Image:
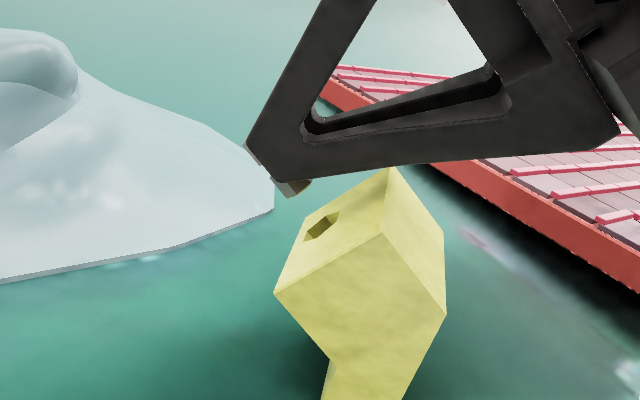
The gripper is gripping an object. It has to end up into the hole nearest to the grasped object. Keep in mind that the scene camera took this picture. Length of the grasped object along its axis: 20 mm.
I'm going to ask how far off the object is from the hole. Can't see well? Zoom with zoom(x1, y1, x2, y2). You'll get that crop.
zoom(250, 160, 360, 270)
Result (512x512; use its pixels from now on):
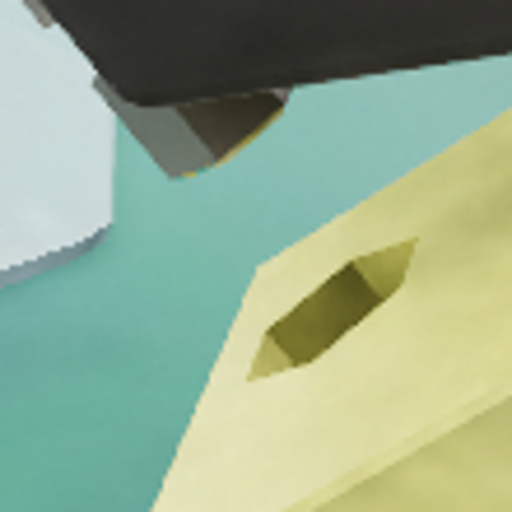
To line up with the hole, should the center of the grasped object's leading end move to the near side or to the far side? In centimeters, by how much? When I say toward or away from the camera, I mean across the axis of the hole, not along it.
Near side, 0.1 cm
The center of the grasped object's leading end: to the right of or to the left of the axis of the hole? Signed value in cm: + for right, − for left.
0.2
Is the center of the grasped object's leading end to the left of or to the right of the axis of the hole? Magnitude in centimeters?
Right, 0.2 cm
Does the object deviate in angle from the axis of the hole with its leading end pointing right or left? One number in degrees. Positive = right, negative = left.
1
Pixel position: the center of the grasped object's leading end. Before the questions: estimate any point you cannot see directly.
(241, 132)
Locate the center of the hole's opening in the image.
(331, 309)
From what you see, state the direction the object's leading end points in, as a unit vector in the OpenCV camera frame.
[0.61, 0.75, 0.25]
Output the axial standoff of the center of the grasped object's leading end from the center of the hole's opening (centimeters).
1.1 cm
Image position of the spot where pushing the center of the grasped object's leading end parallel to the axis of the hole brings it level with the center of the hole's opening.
(359, 279)
